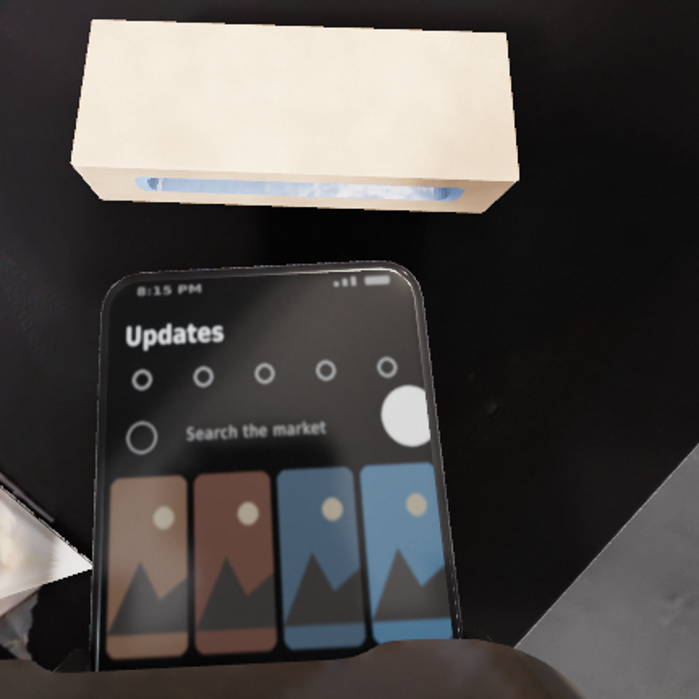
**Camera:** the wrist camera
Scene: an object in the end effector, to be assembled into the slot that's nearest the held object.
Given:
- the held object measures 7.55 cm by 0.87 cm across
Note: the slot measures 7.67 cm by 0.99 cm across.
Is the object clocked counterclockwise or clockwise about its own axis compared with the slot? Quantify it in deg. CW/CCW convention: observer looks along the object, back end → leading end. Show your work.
Across its leading end, its midline runs from (123, 274) to (398, 260)
Matched to the slot, that would run from (122, 274) to (397, 261)
So it's rolled about 1° counterclockwise
Answer: 1 degree counterclockwise

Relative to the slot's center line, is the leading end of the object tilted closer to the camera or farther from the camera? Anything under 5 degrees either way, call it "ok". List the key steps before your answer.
If it were straight, the object would be seen about 78° from end-on
It's seen about 79° from end-on
Its back end leans 79 - 78 = 1° farther from the camera, so its leading end points closer to the camera
Answer: ok

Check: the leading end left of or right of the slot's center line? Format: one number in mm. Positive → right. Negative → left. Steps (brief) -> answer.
Leading end at (260, 267), slot at (298, 189)
Gap along the axis ≈ 21.0 mm
Pushed straight in, it lands at (264, 186)
Its miss has a component of 34.1 px left
Scale that way ≈ 3.95 px/mm
Offset = 34.1 / 3.95 = 8.6 mm
Answer: -8.6

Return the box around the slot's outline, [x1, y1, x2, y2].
[144, 177, 454, 201]

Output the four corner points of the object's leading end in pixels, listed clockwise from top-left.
(118, 271), (401, 257), (395, 264), (127, 277)

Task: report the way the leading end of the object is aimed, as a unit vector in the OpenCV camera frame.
[-0.05, -0.96, 0.29]

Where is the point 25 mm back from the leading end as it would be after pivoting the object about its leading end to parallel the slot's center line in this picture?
(256, 374)
